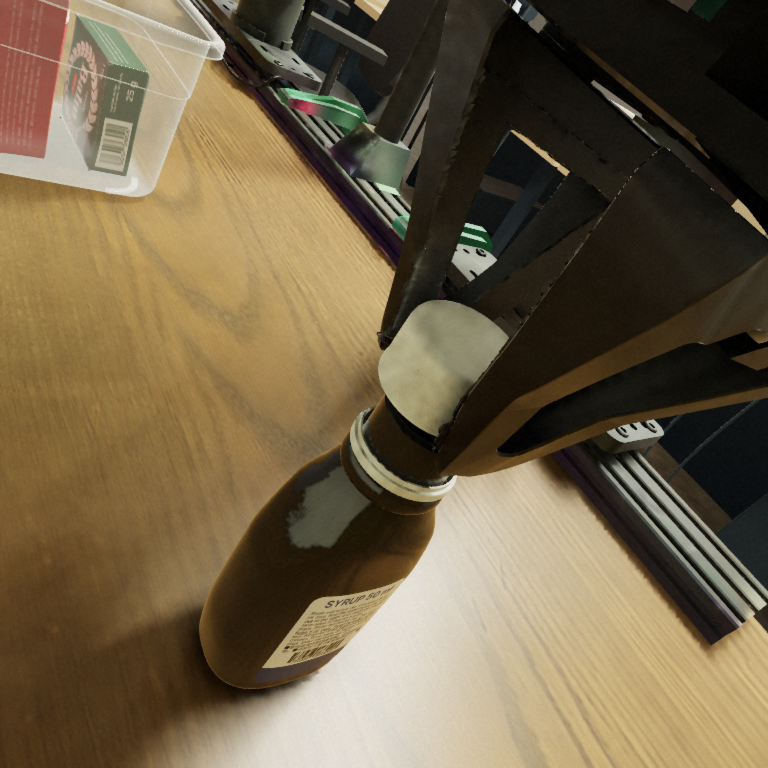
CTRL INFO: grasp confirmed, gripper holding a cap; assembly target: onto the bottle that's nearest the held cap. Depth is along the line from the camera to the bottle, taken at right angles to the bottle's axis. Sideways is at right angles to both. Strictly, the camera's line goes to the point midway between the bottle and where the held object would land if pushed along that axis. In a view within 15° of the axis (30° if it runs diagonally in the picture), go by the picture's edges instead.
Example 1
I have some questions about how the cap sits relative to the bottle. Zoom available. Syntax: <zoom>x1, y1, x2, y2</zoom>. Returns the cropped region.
<zoom>330, 290, 530, 490</zoom>
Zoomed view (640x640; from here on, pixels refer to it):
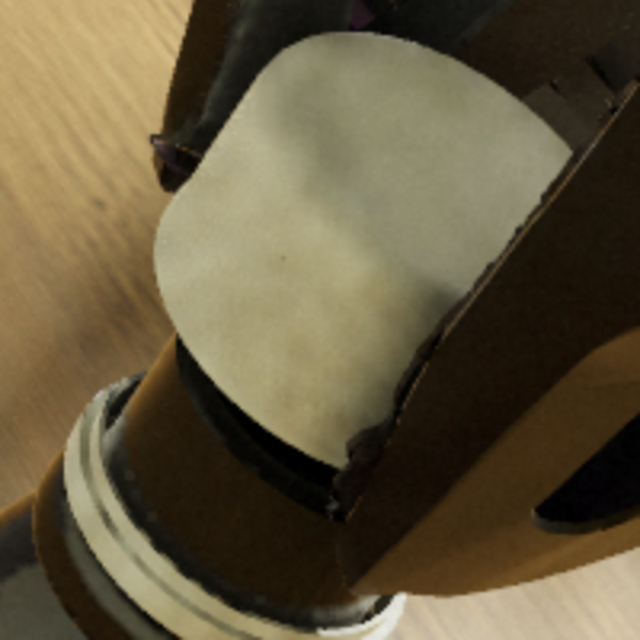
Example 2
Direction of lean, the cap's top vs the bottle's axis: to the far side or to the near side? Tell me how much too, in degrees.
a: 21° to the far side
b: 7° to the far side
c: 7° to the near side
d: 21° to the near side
c
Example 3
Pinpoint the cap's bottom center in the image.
[337, 320]
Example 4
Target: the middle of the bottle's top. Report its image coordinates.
[324, 402]
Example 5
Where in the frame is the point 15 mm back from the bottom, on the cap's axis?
[445, 178]
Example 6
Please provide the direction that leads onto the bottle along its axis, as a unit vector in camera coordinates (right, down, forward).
[-0.47, 0.71, 0.53]
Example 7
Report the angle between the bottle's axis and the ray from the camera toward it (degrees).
58°
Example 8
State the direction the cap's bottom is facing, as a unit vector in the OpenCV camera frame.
[-0.43, 0.65, 0.63]
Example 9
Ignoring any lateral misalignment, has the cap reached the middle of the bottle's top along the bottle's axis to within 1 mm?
no
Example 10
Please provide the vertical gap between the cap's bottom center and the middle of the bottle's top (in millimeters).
6 mm
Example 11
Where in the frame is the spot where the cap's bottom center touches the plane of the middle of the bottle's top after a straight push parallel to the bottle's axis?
[293, 381]
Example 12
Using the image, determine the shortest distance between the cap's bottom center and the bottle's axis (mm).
3 mm
